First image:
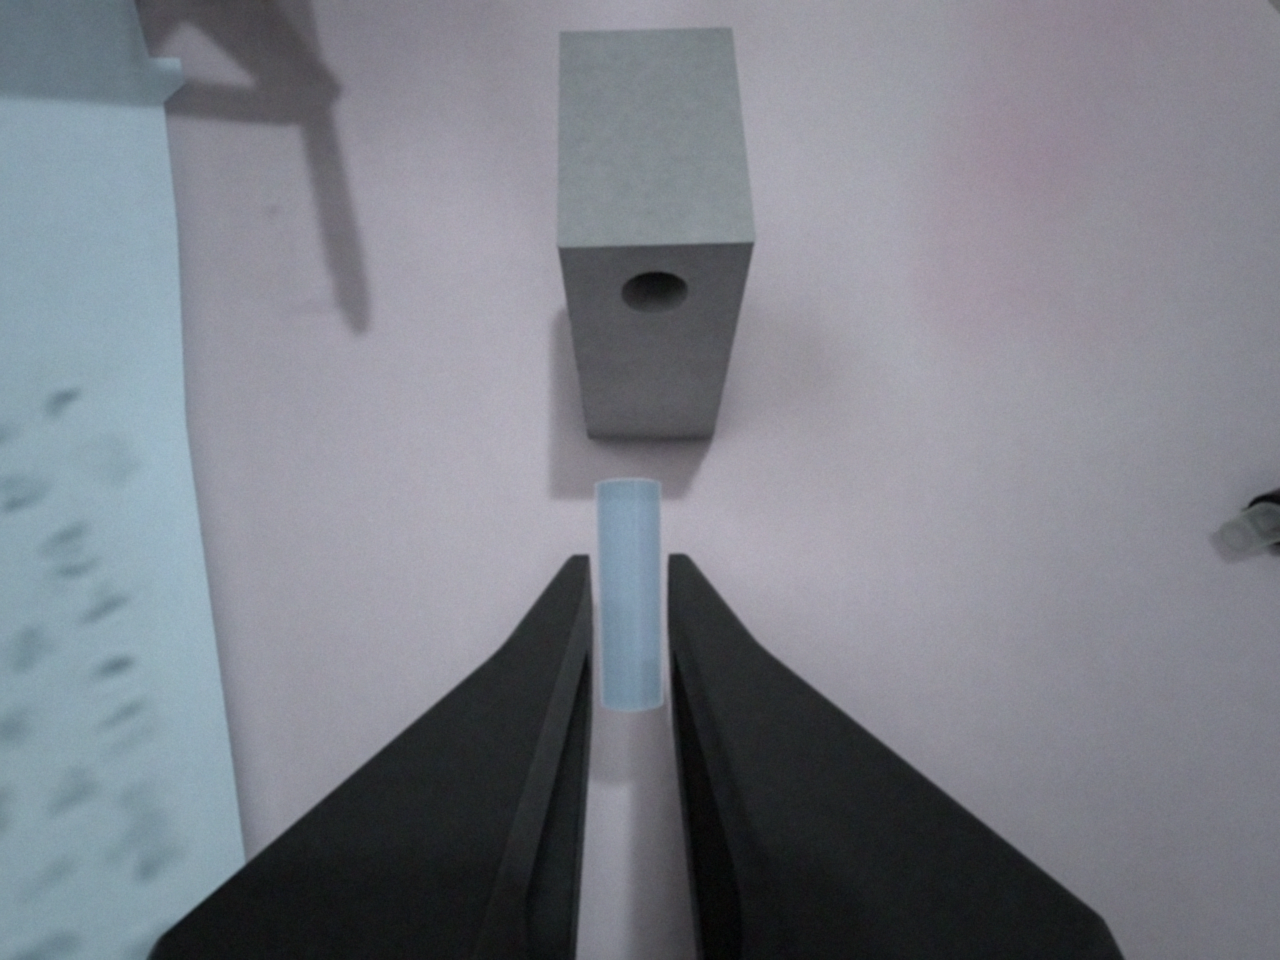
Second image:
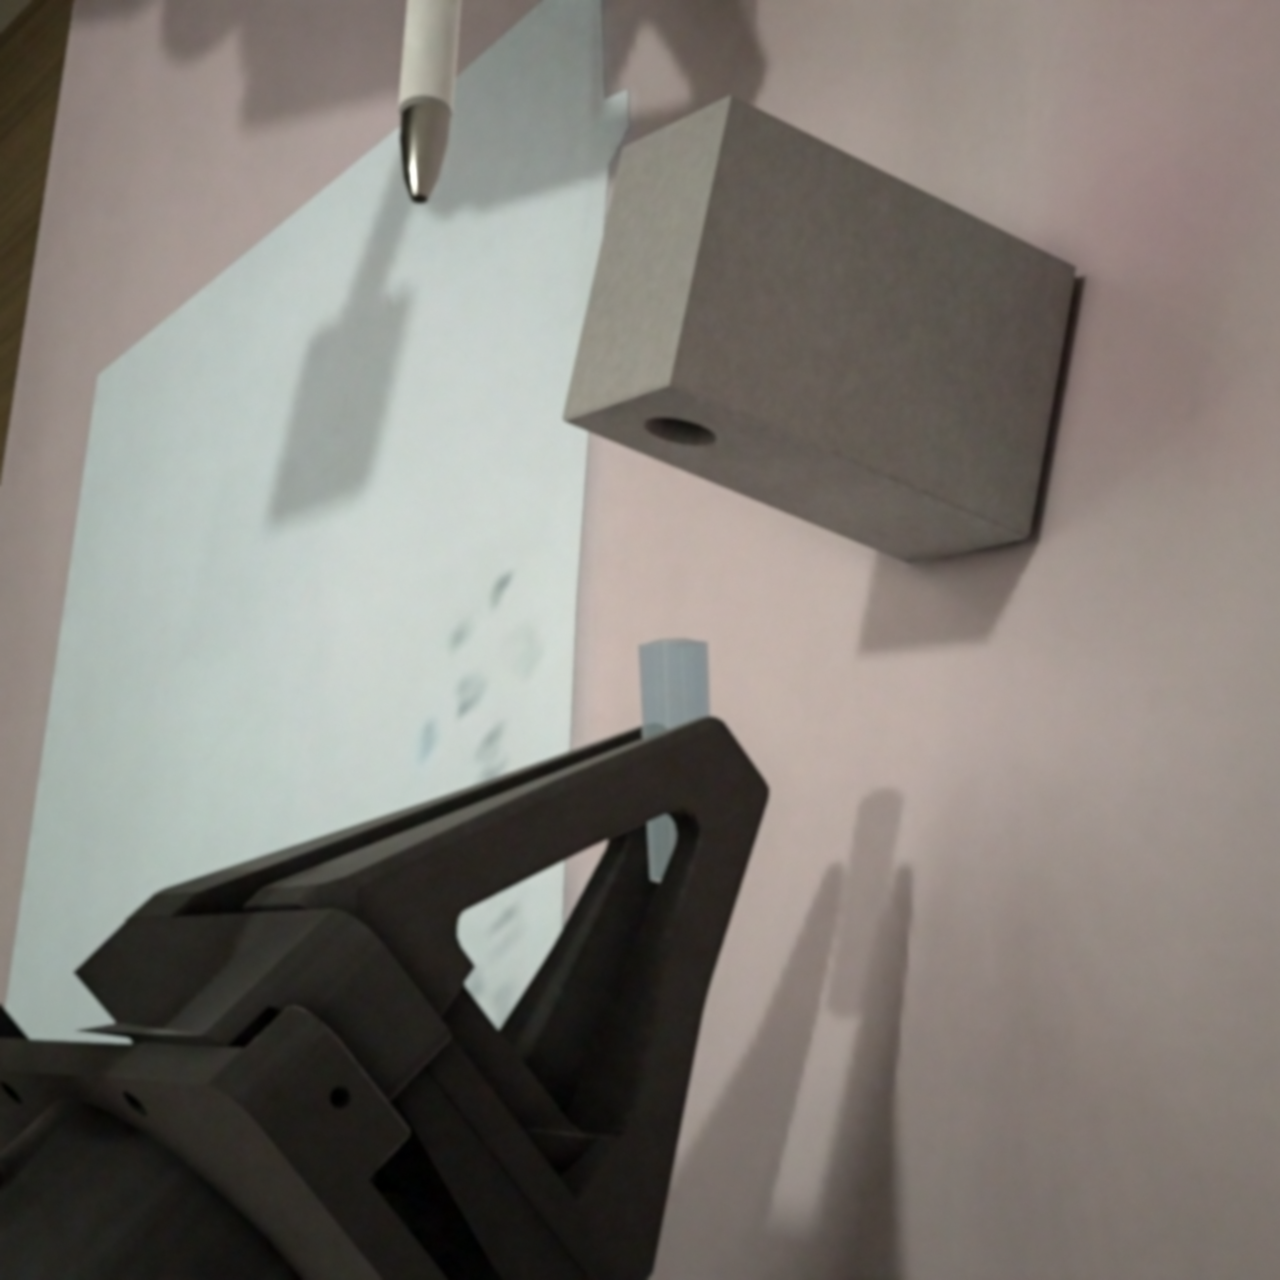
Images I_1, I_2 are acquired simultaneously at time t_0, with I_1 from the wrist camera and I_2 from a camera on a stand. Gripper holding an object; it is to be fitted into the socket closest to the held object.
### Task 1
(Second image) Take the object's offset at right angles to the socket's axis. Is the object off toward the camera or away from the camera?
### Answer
away from the camera
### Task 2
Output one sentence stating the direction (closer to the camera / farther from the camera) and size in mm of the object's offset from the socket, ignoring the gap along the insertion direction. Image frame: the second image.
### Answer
The object is 8.9 mm farther from the camera.
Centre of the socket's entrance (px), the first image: [654, 293]
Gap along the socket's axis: 27.6 mm
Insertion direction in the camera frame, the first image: [-0.03, -0.93, 0.37]
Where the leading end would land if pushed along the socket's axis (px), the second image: [710, 458]
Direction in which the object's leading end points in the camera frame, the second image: [-0.04, -0.99, 0.09]
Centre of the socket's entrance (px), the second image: [680, 431]
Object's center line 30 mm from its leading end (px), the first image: [631, 679]
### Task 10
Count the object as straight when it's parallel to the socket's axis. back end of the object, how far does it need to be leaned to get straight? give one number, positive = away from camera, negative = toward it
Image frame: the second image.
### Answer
-9°
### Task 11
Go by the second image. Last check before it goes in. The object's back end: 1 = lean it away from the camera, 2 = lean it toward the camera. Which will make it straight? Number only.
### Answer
2
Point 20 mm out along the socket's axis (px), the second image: [651, 565]
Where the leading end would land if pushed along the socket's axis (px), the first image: [623, 326]
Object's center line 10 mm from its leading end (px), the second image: [676, 711]
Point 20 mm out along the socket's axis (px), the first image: [660, 407]
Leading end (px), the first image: [627, 479]
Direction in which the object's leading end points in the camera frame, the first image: [-0.02, -1.00, 0.09]
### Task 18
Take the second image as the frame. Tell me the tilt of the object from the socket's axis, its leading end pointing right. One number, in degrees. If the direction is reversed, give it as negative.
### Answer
-14
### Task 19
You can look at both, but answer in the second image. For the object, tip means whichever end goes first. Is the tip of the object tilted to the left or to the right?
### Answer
The tip is tilted to the left.
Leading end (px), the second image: [673, 640]
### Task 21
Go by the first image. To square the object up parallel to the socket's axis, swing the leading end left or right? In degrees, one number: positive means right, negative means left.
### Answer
-1
